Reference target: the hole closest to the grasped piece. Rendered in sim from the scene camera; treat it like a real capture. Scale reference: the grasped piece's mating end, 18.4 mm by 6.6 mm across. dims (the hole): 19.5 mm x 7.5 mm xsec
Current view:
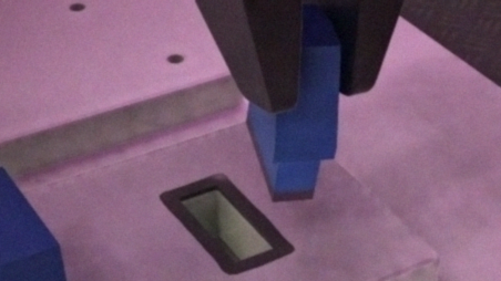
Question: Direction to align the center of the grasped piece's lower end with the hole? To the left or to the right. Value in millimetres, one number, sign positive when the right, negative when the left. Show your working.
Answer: Lower end at (278, 159), hole at (225, 222)
Gap along the axis ≈ 8.2 mm
Pushed straight in, it lands at (278, 201)
Its miss has a component of 53.3 px to the right
Scale that way ≈ 6.17 px/mm
Offset = 53.3 / 6.17 = 8.6 mm
Final answer: -8.6

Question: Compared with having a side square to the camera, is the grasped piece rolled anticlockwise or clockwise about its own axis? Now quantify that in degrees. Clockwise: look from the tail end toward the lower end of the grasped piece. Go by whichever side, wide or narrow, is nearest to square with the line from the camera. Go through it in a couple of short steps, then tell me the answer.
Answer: Across its lower end, its midline runs from (258, 161) to (298, 158)
Square to the camera, that would run from (258, 156) to (298, 163)
So it's rolled about 21° anticlockwise
Final answer: 21° anticlockwise

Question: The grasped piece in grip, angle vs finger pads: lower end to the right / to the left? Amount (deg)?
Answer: 1° right

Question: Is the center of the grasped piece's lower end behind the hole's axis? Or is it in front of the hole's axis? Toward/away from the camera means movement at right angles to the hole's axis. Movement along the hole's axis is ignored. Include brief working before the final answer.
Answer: Lower end at (278, 159), hole at (225, 222)
Gap along the axis ≈ 8.2 mm
Pushed straight in, it lands at (278, 201)
Its miss has a component of 19.8 px away from the viewer
Scale that way ≈ 3.73 px/mm
Offset = 19.8 / 3.73 = 5.3 mm
Final answer: behind

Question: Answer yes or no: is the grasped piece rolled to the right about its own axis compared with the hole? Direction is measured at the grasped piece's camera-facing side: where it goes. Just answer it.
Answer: no

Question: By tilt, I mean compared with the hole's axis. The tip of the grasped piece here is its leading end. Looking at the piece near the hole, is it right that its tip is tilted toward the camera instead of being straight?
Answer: No

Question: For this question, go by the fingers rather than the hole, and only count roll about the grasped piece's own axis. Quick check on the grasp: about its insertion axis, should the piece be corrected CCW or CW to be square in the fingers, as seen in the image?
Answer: CCW

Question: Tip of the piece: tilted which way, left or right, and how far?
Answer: 7° to the left
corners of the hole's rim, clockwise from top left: (176, 198), (217, 184), (277, 247), (234, 263)
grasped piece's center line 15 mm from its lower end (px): (291, 85)
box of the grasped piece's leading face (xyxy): [245, 120, 313, 202]
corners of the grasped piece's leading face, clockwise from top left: (245, 122), (284, 120), (313, 199), (272, 202)
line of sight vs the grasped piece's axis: 48°
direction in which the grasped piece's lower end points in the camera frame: [-0.15, 0.63, 0.76]
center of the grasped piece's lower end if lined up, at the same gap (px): (223, 180)
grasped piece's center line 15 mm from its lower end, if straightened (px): (278, 76)
